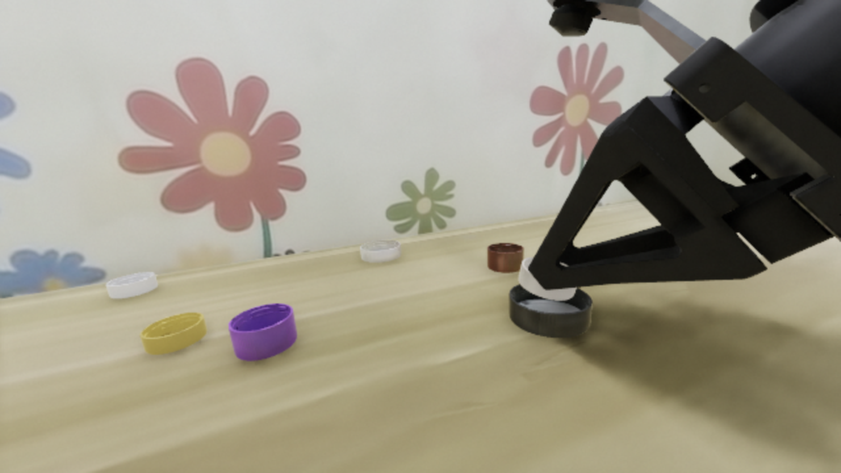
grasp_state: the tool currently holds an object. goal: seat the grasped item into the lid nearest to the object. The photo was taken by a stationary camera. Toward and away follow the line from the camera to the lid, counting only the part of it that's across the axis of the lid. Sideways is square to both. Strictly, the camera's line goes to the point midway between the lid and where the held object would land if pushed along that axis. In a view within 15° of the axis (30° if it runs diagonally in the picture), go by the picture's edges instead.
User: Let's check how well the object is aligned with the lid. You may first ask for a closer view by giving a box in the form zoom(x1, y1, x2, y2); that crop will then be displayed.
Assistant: zoom(470, 170, 640, 340)
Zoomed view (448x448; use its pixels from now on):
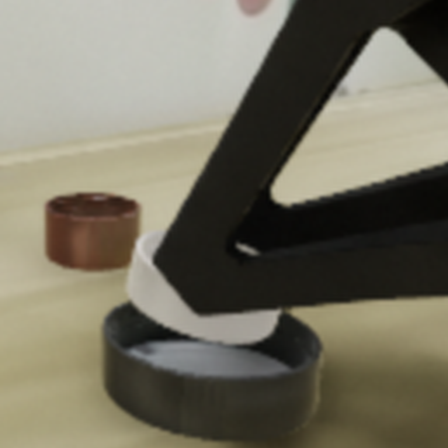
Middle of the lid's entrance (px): (207,331)
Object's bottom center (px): (197,306)
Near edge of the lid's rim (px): (206,375)
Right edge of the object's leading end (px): (273,326)
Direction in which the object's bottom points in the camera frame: [-0.11, 0.92, 0.37]
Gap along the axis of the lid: 5 mm
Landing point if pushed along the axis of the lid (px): (196,329)
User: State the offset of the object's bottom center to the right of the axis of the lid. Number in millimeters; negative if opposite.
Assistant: -2
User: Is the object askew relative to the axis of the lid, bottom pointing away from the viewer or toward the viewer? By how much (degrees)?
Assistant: Away, 4°
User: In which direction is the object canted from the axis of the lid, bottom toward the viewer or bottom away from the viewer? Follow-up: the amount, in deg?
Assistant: Away, 4°
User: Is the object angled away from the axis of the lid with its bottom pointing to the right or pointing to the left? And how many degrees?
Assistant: Left, 12°
